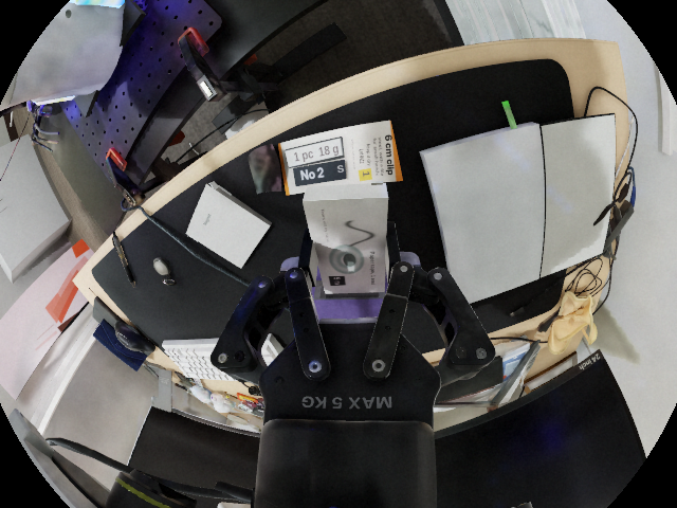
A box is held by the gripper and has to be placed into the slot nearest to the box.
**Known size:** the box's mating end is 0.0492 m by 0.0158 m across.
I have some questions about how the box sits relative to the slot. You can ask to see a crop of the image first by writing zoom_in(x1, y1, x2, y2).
zoom_in(290, 120, 490, 320)
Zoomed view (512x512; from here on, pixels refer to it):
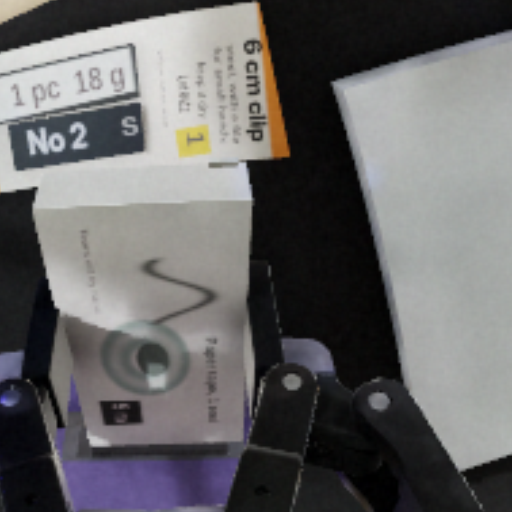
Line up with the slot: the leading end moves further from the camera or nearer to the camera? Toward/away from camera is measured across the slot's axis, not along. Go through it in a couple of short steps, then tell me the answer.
Leading end at (166, 425), slot at (153, 434)
Gap along the axis ≈ 7.1 mm
Pushed straight in, it lands at (167, 436)
Its miss has a component of 4.5 px nearer to the camera
Scale that way ≈ 2.45 px/mm
Offset = 4.5 / 2.45 = 1.8 mm
So: further
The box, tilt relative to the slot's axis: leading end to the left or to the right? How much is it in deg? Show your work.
Leading end at (166, 425)
50 mm back along its center line: (156, 316)
If it were straight, that would be at (154, 319)
The difference has a component of 2.7 px to the right
At about 3.71 px/mm, that's 2.7 / 3.71 = 0.7 mm
Its back end leans asin(0.7 / 50) = 1° that way, so its leading end points to the left
So: 1 degree left
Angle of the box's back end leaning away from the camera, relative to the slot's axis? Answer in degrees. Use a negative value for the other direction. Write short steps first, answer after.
If it were straight, the box would be seen about 35° from end-on
It's seen about 36° from end-on
Its back end leans 36 - 35 = 1° further from the camera, so its leading end points nearer to the camera
So: 1
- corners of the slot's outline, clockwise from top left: (81, 415), (227, 411), (229, 454), (76, 457)
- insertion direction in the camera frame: [0.11, 0.66, 0.74]
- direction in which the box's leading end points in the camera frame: [0.10, 0.68, 0.73]
